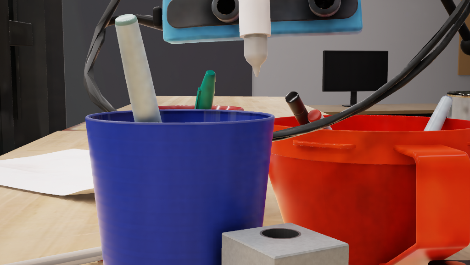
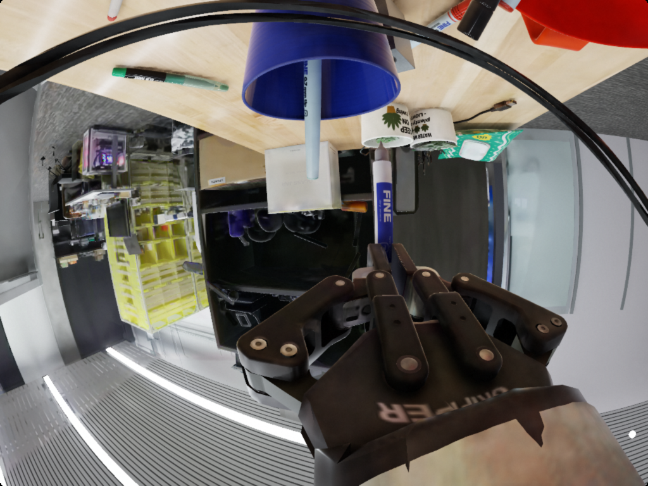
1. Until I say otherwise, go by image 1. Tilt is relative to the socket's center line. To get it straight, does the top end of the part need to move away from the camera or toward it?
Toward
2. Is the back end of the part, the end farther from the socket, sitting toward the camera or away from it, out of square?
Away from it
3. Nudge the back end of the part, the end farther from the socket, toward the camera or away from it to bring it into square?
Toward the camera
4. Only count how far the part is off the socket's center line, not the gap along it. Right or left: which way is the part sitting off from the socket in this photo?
left
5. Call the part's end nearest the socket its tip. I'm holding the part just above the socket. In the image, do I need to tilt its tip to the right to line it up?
No
